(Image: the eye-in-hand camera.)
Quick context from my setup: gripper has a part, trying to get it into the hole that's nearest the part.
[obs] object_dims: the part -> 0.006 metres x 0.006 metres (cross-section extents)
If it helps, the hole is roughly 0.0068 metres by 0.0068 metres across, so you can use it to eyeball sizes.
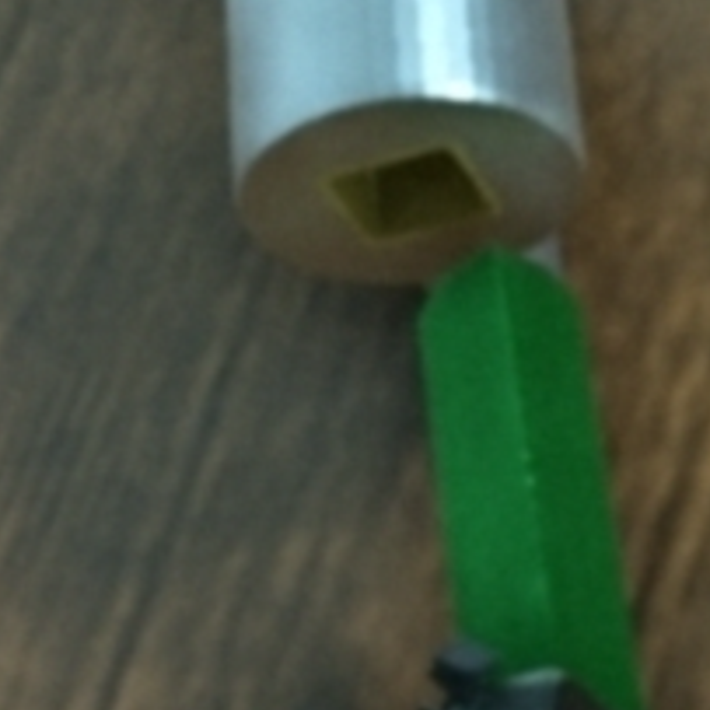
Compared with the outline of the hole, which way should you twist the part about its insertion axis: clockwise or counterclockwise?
Twist it clockwise.

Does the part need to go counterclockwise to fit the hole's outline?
No

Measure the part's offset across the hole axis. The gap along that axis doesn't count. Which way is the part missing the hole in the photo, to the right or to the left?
It's missing it to the right.

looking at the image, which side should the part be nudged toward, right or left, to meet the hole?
left

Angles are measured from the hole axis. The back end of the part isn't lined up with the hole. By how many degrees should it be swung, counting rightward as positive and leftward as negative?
-2°
